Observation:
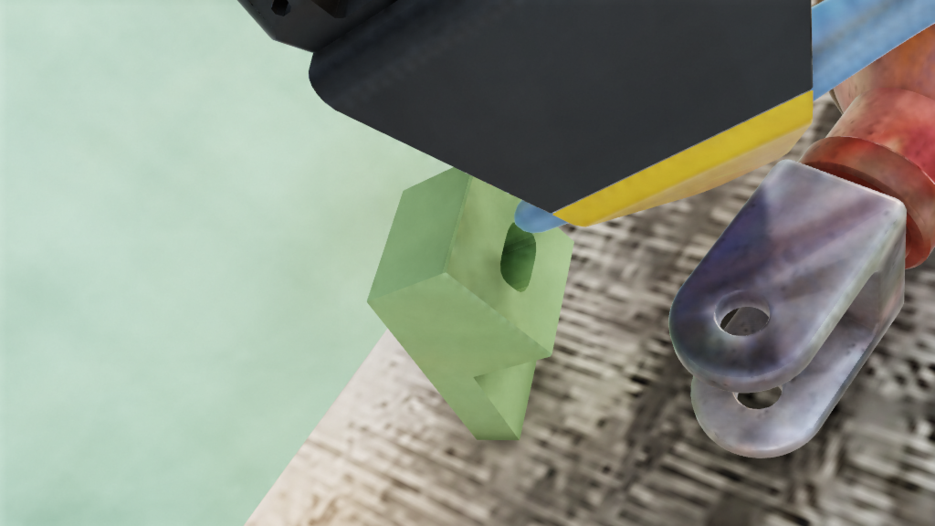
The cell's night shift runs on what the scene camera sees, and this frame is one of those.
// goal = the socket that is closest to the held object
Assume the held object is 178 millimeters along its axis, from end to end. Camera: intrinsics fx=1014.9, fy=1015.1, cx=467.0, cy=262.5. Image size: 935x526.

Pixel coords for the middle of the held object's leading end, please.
(516, 223)
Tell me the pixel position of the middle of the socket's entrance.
(518, 256)
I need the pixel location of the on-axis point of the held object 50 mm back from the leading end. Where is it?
(765, 79)
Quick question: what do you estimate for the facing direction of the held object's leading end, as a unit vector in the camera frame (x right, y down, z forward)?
[-0.77, 0.44, 0.47]
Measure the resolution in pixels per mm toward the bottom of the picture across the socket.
5.4
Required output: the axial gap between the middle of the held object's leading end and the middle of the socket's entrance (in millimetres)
4.5 mm
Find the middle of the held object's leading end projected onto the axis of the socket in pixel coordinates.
(536, 249)
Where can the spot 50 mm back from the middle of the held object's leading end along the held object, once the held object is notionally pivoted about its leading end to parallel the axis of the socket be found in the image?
(763, 126)
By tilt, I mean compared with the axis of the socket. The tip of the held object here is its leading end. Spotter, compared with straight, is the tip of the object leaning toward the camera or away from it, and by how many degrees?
Toward the camera, 13°
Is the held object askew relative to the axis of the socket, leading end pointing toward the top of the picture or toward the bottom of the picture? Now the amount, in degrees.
down, 8 deg
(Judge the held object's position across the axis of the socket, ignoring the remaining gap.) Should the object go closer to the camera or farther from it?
Farther
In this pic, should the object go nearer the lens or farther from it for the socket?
Farther
